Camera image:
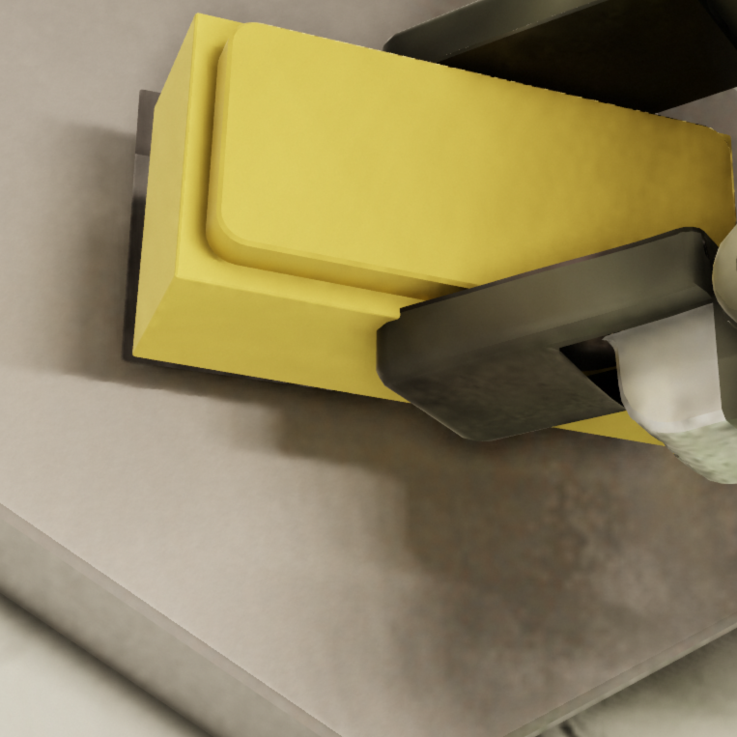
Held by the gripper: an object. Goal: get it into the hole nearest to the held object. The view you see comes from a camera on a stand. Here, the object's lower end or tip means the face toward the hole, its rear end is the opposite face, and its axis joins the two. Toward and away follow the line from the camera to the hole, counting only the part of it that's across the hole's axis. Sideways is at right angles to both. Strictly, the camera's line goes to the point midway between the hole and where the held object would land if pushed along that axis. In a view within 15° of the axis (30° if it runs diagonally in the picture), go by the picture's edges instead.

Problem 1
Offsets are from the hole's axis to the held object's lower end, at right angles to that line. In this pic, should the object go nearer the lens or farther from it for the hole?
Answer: Farther

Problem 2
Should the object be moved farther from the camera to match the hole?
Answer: Yes

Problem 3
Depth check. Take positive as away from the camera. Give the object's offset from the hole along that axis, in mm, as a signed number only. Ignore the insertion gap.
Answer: -6.0
